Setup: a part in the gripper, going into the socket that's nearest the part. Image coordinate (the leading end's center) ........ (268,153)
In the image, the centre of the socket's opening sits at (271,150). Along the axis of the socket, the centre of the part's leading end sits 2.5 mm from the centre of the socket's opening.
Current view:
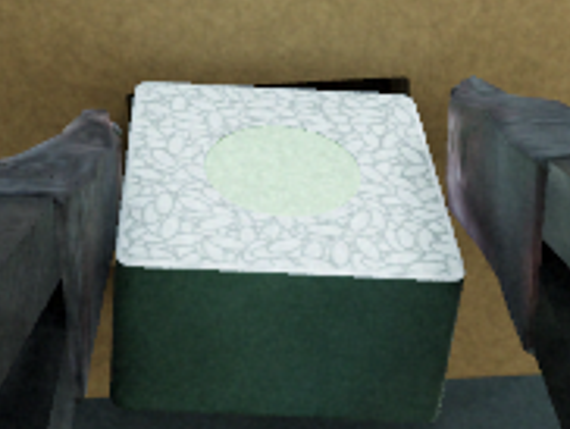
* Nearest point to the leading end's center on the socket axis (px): (271,162)
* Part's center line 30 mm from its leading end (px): (279,304)
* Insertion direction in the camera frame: [-0.01, -0.48, 0.88]

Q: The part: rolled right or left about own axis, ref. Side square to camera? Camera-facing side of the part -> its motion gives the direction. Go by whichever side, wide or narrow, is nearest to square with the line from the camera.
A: Right
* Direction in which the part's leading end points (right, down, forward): [-0.01, -0.44, 0.90]

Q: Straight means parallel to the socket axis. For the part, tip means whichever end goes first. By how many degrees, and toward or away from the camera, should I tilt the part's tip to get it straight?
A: 3 degrees, toward the camera.

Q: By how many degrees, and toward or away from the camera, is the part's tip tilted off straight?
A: 3 degrees, away from the camera.

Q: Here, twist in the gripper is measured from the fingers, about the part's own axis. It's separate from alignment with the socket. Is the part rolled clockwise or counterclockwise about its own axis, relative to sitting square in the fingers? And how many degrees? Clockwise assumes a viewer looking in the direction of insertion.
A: Clockwise, 7°
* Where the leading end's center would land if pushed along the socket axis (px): (267,142)

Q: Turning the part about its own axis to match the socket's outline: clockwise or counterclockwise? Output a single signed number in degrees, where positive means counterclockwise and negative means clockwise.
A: 8

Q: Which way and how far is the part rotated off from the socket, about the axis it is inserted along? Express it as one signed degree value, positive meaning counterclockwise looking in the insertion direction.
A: -8°
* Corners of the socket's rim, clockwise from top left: (125,92), (409,75), (408,206), (141,221)
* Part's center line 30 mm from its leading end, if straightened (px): (278,314)

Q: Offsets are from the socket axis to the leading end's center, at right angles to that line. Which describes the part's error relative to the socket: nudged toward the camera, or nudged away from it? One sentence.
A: It's nudged toward the camera.

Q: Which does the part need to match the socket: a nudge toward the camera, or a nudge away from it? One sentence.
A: It needs a nudge away from the camera.
